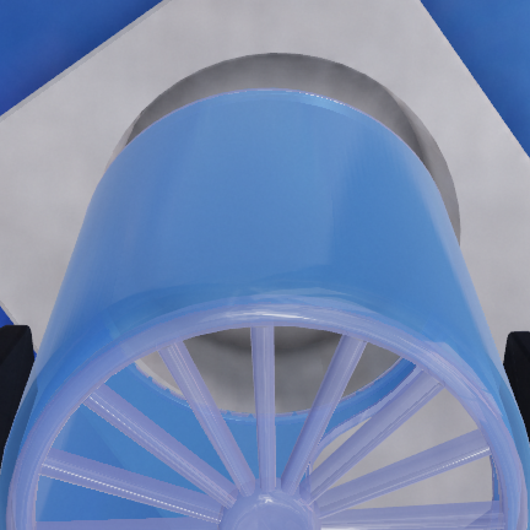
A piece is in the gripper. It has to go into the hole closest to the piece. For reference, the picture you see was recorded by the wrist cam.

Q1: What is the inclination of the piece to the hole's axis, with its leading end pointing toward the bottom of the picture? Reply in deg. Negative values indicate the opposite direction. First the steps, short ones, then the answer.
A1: Leading end at [267, 263]
50 mm back along its center line: [269, 501]
If it were straight, that would be at [276, 400]
The difference has a component of 107.1 px toward the bottom of the picture
At about 9.51 px/mm, that's 107.1 / 9.51 = 11.3 mm
Its rear end leans asin(11.3 / 50) = 13° that way, so its leading end points toward the top of the picture
Answer: -13
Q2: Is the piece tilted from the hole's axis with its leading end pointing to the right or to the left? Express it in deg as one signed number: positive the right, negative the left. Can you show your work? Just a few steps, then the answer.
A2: Leading end at [267, 263]
50 mm back along its center line: [269, 501]
If it were straight, that would be at [276, 400]
The difference has a component of 6.5 px to the left
At about 9.82 px/mm, that's 6.5 / 9.82 = 0.7 mm
Its rear end leans asin(0.7 / 50) = 1° that way, so its leading end points to the right
Answer: 1
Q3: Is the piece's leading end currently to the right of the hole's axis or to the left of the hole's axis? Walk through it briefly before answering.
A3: Leading end at [267, 263], hole at [277, 236]
Gap along the axis ≈ 15.4 mm
Pushed straight in, it lands at [265, 238]
Its miss has a component of 12.2 px to the left
Scale that way ≈ 6.04 px/mm
Offset = 12.2 / 6.04 = 2.0 mm
Answer: Left
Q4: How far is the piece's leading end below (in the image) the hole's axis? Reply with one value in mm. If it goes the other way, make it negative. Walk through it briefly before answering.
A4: Leading end at [267, 263], hole at [277, 236]
Gap along the axis ≈ 15.4 mm
Pushed straight in, it lands at [265, 238]
Its miss has a component of 0.9 px toward the bottom of the picture
Scale that way ≈ 5.94 px/mm
Offset = 0.9 / 5.94 = 0.2 mm
Answer: 0.2
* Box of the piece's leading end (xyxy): [79, 88, 451, 421]
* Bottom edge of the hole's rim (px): [278, 416]
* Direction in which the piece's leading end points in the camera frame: [-0.04, -0.30, 0.95]
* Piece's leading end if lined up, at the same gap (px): [280, 262]
